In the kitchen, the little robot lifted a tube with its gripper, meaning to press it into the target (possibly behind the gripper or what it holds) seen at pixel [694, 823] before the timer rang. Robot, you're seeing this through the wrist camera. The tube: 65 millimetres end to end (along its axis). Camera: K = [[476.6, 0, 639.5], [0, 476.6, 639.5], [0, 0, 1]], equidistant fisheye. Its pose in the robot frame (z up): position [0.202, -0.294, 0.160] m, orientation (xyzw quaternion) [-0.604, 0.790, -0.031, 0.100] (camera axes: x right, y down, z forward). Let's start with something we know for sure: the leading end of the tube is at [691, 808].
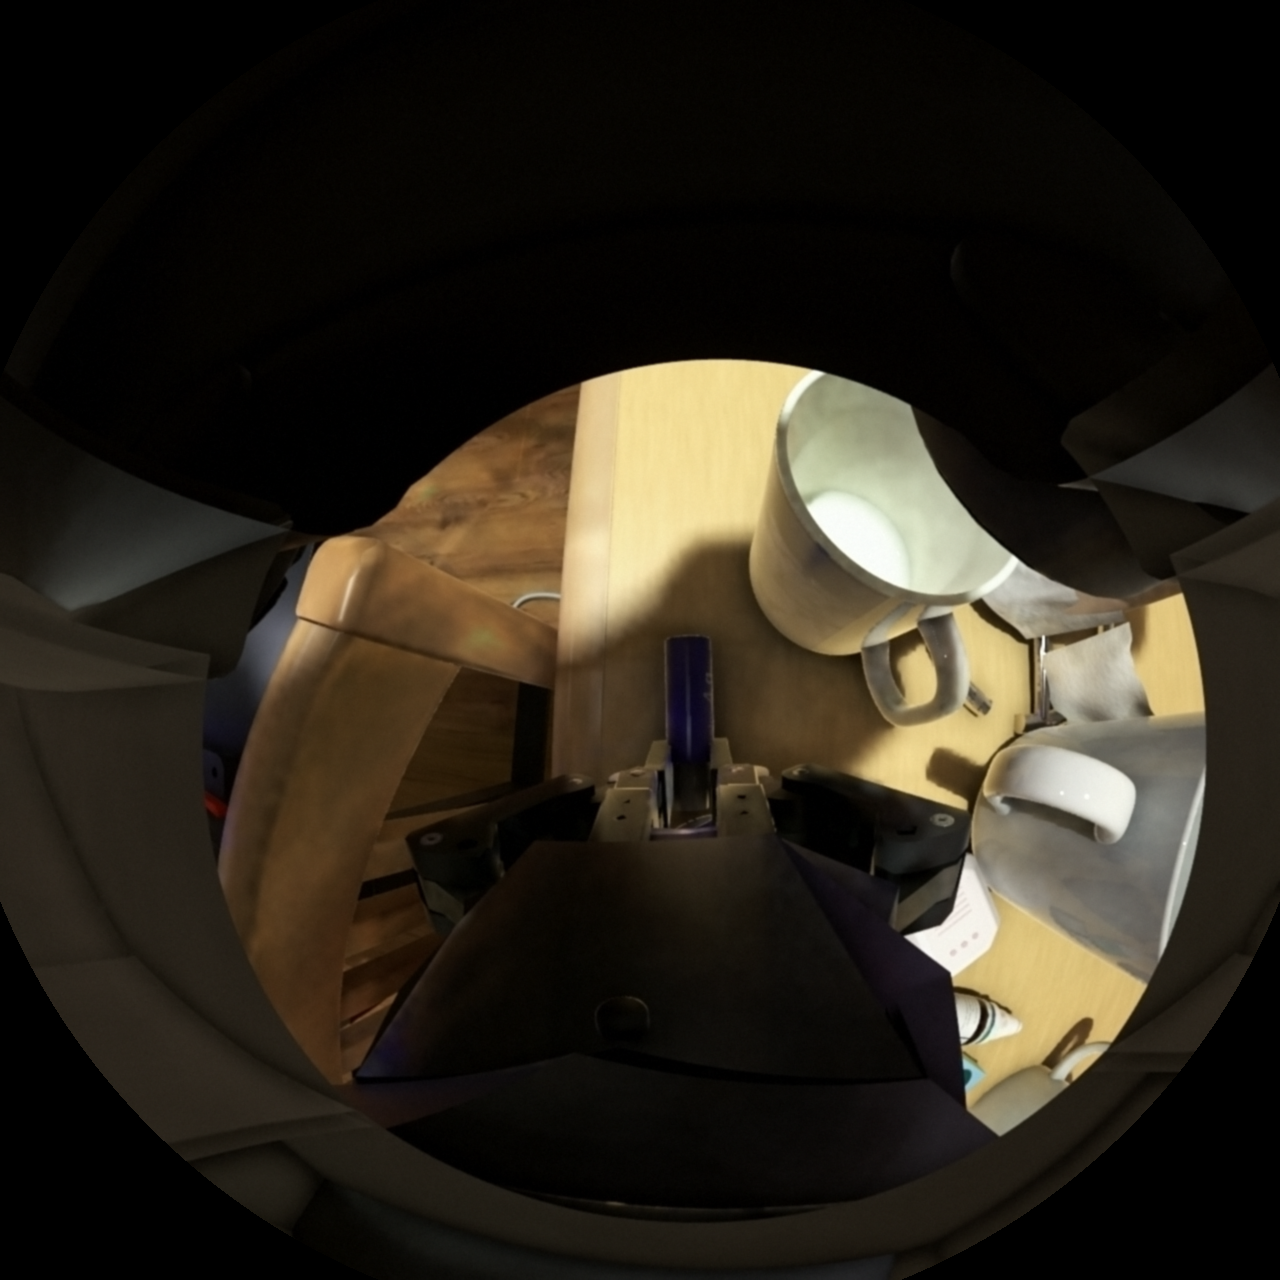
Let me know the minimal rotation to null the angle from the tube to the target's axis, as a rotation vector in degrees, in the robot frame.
[0, -1, 21]

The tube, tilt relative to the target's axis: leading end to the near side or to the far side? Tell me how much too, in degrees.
far side, 1°

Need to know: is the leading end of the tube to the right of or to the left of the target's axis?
right

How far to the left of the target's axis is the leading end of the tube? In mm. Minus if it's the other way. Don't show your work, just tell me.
-1.2

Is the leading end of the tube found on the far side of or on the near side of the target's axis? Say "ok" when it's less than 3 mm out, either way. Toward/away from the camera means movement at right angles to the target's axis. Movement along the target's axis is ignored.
near side

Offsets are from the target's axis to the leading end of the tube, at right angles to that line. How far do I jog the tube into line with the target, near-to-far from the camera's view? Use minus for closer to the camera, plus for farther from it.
+5.8 mm

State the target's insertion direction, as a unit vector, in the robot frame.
[-0.99, -0.12, 0.00]

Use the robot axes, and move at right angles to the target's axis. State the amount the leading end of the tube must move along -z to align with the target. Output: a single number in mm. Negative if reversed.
5.7

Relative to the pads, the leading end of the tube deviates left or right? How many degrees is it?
left, 2°

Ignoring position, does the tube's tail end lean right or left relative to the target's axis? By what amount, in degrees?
right, 21°

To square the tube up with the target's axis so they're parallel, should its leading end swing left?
no
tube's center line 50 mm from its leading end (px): [689, 677]
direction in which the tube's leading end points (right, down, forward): [0.01, 0.98, -0.19]
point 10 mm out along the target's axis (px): [684, 800]
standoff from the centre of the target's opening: 7.3 mm
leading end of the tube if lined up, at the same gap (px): [687, 807]
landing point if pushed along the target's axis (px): [698, 825]
